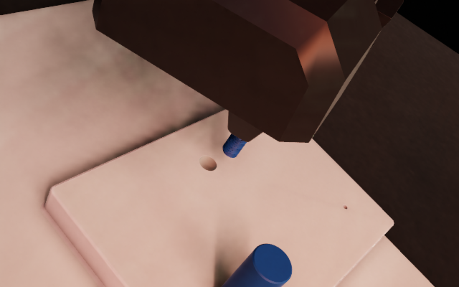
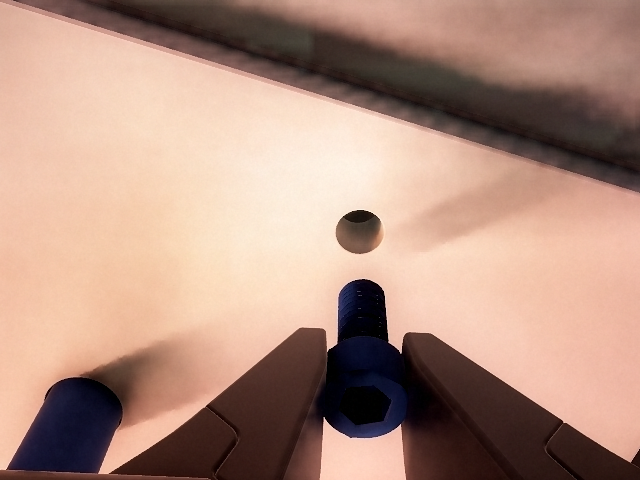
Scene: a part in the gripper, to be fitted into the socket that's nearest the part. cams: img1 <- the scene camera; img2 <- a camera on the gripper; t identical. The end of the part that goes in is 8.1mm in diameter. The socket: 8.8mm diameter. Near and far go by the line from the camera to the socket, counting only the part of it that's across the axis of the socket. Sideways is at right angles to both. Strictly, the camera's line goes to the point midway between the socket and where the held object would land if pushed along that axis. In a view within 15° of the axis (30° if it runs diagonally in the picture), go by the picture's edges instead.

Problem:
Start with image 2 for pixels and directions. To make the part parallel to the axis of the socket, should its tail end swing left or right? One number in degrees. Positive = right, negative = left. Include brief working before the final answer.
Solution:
Leading end at (361, 297)
20 mm back along its center line: (363, 368)
If it were straight, that would be at (365, 366)
The difference has a component of 1.9 px left
At about 6.7 px/mm, that's 1.9 / 6.7 = 0.3 mm
Its tail end leans asin(0.3 / 20) = 1° that way, so its leading end points right
=> 1
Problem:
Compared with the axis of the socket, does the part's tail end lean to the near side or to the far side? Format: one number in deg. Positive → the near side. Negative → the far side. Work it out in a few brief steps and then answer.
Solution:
Leading end at (361, 297)
20 mm back along its center line: (363, 368)
If it were straight, that would be at (365, 366)
The difference has a component of 2.2 px to the far side
At about 5.47 px/mm, that's 2.2 / 5.47 = 0.4 mm
Its tail end leans asin(0.4 / 20) = 1° that way, so its leading end points to the near side
=> -1
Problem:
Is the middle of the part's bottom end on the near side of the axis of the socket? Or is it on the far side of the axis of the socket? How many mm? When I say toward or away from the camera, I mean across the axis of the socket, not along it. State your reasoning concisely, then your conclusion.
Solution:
Image 2: leading end at (361, 297), socket at (360, 232)
Image 1: leading end at (229, 150), socket at (208, 163)
Let g be the gap along the axis, d the offset away from image 2's camera, and s the offset to the right in image 2
s ≈ -0.4 mm
In image 2 it looks 11.3 mm out along the axis: 0.44 g + 0.9 d = 11.3
In image 1 it looks 10.2 mm out along the axis: 0.72 g + 0.7 s = 10.2
Solving: g = 14.6 mm, d = 5.4 mm
=> 5.4 mm to the far side
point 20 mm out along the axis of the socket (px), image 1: (225, 136)
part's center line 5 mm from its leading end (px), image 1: (234, 144)
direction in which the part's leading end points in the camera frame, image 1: [-0.43, 0.61, 0.67]
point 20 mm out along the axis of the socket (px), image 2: (363, 285)
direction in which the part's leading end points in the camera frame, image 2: [0.03, -0.46, 0.89]
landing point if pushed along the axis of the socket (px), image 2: (359, 257)
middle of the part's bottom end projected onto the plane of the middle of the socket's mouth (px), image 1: (217, 169)
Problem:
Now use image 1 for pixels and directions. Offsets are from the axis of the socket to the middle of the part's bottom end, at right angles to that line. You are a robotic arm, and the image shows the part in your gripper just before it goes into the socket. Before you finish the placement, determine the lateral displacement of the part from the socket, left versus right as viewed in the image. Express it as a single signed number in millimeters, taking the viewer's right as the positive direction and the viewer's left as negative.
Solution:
+5.4 mm
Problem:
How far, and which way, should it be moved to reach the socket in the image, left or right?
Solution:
5.4 mm left
